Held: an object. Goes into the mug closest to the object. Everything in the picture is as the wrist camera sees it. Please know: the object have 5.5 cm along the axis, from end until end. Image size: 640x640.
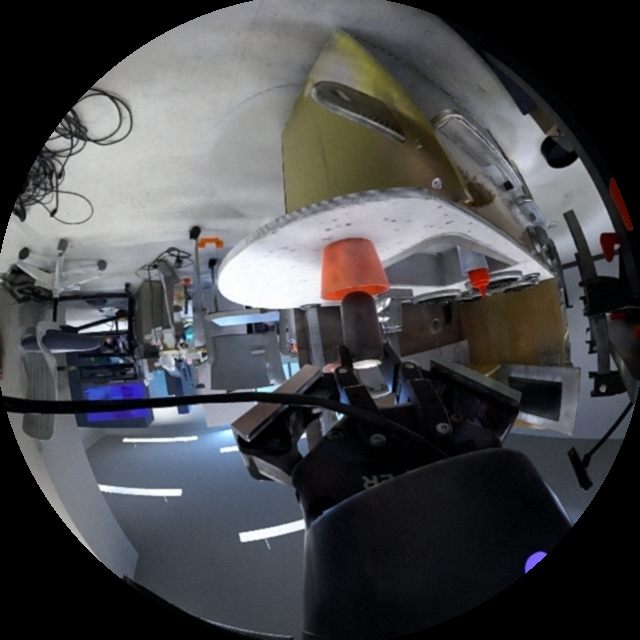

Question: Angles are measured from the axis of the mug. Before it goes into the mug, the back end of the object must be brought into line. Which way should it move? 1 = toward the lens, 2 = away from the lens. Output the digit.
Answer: 2
